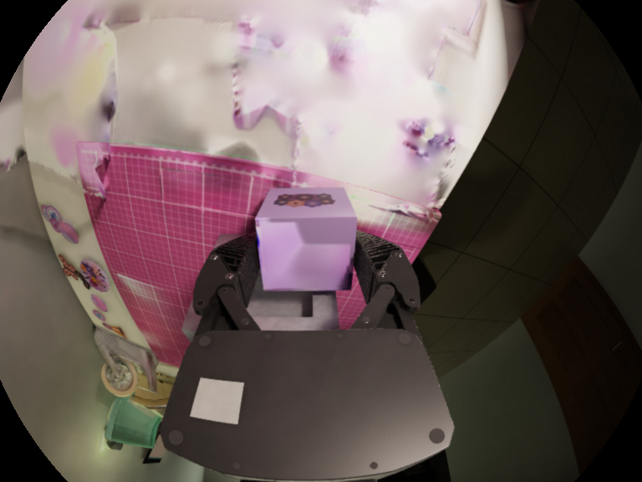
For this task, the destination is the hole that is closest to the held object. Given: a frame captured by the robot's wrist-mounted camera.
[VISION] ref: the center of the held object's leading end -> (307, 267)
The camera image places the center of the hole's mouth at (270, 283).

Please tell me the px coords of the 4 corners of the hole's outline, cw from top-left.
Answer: (238, 256), (311, 256), (313, 317), (221, 314)
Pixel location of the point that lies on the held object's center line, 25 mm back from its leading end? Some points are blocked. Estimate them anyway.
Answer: (306, 241)
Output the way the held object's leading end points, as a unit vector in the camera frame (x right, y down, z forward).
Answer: [-0.01, 0.87, 0.49]
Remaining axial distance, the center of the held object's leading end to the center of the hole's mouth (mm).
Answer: 7.8 mm
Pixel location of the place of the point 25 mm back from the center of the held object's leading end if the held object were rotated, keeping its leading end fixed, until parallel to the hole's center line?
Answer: (306, 244)
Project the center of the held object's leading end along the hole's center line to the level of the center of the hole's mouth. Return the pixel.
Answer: (307, 273)
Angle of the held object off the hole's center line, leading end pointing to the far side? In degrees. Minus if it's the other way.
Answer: -9
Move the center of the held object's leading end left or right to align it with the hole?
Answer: left
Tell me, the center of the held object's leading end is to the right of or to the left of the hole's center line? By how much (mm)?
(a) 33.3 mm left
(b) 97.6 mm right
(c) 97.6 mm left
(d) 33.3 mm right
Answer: d
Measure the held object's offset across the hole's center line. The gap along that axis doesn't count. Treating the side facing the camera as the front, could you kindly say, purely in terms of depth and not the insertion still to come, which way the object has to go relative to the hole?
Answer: Toward the front
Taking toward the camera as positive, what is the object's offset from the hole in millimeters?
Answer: -7.2 mm
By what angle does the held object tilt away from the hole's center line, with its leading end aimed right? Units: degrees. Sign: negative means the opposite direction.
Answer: -1
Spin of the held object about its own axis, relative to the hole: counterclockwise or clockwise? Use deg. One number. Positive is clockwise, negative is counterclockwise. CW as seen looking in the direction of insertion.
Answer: 0
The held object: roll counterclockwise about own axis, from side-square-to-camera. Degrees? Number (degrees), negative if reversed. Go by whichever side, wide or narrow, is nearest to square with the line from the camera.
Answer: -1
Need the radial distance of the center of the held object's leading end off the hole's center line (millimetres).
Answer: 34.0
